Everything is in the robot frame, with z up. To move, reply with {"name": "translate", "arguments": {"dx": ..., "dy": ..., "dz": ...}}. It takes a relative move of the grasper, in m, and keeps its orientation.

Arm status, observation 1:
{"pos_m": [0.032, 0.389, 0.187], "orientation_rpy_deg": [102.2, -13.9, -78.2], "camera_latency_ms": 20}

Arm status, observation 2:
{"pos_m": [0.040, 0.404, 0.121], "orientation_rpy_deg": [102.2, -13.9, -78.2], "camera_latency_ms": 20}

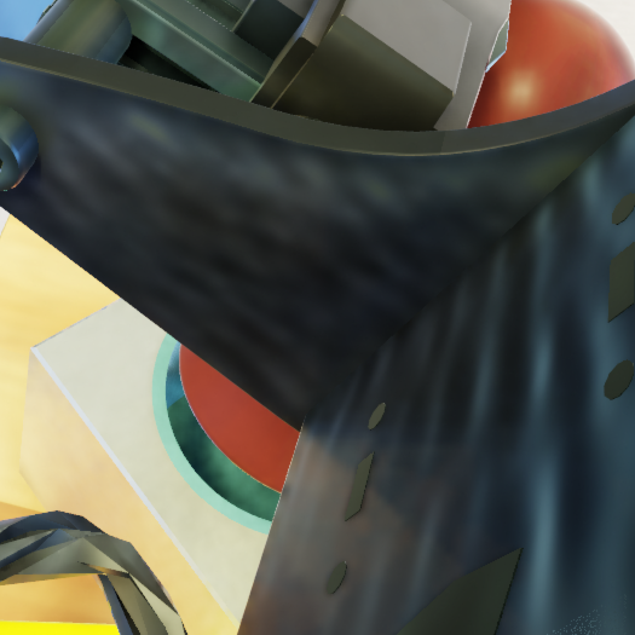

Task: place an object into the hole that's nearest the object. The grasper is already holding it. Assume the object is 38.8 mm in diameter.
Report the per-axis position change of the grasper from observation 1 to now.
[0.008, 0.015, -0.066]
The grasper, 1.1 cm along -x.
{"name": "translate", "arguments": {"dx": -0.011, "dy": 0.000, "dz": 0.000}}
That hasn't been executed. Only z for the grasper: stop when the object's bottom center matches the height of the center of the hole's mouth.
{"name": "translate", "arguments": {"dx": 0.000, "dy": 0.000, "dz": -0.010}}
